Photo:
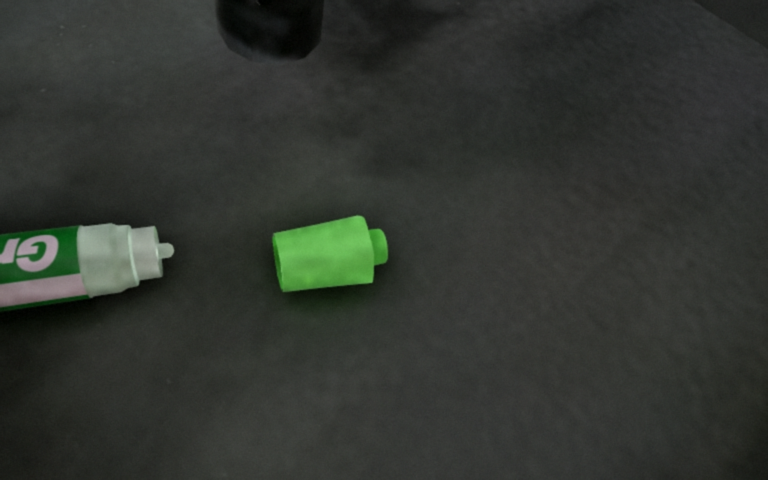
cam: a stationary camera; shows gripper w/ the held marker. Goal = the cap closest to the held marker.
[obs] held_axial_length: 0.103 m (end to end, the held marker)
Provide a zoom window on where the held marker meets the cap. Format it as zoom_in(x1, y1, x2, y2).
zoom_in(0, 20, 420, 440)
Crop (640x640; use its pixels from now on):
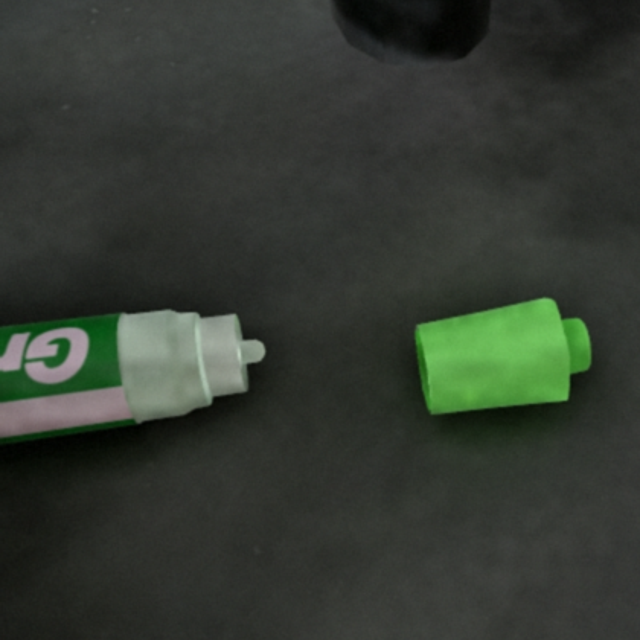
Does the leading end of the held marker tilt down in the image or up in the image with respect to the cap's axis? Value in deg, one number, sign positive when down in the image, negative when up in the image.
1
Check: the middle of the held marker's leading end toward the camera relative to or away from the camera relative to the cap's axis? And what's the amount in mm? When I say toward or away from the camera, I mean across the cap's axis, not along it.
Hard to tell from this view: probably between 4.0 mm toward and 9.0 mm away. A closer look or another angle would help.
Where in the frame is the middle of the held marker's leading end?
(265, 349)
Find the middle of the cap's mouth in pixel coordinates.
(423, 370)
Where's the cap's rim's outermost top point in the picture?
(416, 329)
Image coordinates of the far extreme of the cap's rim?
(419, 369)
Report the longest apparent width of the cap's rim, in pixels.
82
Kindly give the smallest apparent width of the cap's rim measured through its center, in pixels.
7
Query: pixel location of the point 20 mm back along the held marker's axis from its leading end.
(131, 367)
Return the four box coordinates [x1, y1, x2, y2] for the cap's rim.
[416, 329, 430, 410]
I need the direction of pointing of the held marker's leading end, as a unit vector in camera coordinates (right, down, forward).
[0.95, -0.13, 0.29]
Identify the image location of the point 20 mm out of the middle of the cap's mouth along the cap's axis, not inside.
(298, 390)
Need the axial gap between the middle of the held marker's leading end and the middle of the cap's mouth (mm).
24.4
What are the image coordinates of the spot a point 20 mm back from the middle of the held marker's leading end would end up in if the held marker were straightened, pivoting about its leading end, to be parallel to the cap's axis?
(132, 369)
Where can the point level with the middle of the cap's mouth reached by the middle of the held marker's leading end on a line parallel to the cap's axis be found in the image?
(413, 327)
